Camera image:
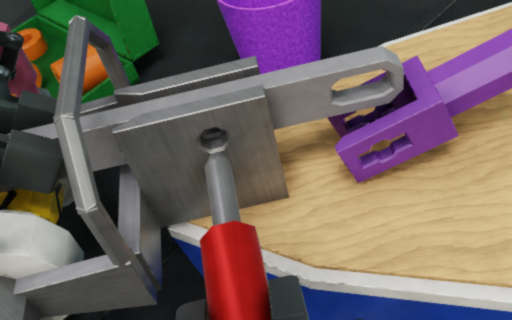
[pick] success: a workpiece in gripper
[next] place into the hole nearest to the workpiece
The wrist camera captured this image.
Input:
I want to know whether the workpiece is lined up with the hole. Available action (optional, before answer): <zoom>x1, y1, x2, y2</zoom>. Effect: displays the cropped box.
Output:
<zoom>160, 100, 280, 220</zoom>
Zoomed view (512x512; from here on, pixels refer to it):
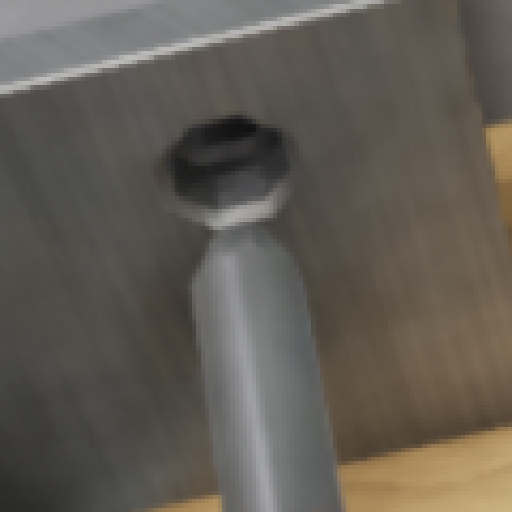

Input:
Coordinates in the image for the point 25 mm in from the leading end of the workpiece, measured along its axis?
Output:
(281, 495)

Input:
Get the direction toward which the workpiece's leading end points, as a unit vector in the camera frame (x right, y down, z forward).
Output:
[-0.16, -0.71, 0.68]

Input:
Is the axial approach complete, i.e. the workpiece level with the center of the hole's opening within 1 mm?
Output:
No

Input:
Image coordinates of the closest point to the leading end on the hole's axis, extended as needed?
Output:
(236, 224)

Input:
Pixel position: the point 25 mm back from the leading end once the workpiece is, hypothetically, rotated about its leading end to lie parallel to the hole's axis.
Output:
(270, 495)

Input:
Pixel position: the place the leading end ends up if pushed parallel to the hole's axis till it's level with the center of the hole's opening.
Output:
(233, 187)

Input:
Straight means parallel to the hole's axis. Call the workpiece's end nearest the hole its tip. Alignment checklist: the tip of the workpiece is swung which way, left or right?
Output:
left

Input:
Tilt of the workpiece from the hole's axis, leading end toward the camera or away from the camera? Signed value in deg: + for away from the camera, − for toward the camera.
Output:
-1

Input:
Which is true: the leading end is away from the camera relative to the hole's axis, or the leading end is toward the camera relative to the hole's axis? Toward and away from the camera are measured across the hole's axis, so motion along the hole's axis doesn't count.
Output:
Away

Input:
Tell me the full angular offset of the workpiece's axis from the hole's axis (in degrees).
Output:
2°
